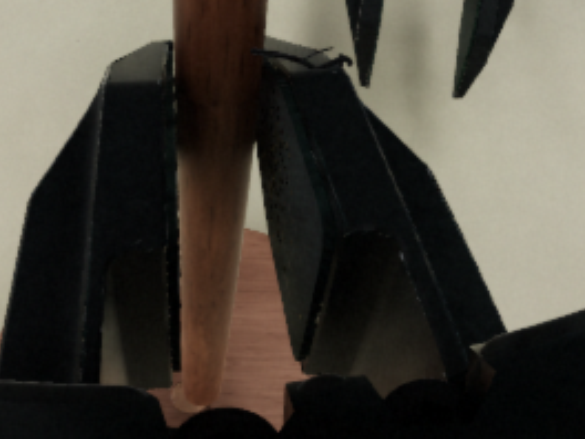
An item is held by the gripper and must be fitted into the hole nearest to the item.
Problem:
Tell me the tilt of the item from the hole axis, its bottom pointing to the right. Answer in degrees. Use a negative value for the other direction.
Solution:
0
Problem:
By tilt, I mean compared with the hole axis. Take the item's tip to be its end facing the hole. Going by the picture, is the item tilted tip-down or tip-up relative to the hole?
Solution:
tip-down
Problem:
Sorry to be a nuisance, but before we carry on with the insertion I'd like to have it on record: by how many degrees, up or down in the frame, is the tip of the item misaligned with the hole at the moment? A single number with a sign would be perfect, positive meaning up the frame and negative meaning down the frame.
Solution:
-3°
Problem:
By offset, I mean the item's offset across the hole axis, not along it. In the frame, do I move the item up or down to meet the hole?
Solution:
up
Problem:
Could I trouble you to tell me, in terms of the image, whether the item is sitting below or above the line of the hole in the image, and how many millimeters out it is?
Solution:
Below, 2 mm
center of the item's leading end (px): (201, 389)
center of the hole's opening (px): (190, 395)
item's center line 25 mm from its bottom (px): (203, 367)
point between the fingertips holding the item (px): (208, 50)
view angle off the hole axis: 13°
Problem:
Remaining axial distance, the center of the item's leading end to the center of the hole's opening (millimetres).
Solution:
Hard to tell when looking along the axis: roughly 0 to 24 mm. A side view would help.
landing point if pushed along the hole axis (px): (201, 400)
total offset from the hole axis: 4 mm
